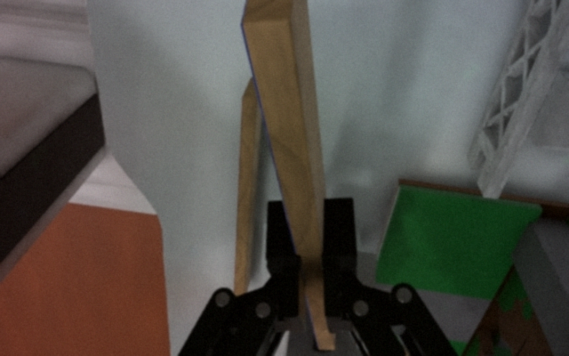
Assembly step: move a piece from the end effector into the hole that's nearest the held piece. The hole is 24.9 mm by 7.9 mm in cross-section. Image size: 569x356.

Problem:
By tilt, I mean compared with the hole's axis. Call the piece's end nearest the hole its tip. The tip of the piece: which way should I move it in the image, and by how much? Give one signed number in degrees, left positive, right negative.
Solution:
9°
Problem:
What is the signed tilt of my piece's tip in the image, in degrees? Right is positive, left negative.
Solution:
9°
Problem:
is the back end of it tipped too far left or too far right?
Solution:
left
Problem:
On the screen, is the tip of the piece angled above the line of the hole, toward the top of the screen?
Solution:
No
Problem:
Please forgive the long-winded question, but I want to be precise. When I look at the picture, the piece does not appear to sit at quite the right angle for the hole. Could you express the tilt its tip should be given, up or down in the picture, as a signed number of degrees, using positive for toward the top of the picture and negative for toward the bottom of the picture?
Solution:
+14°
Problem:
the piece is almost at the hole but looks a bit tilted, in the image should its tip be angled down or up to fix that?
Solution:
its tip should be angled up.
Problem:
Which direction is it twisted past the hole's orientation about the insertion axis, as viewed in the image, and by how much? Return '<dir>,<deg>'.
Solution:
counterclockwise,5
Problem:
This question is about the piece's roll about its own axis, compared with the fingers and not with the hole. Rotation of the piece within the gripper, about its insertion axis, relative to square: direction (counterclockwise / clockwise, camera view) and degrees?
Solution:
clockwise, 3°
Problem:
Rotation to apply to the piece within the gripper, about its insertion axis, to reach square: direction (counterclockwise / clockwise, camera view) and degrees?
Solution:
counterclockwise, 3°
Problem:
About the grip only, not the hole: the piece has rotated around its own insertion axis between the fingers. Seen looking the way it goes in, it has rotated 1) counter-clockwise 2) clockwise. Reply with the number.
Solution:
2
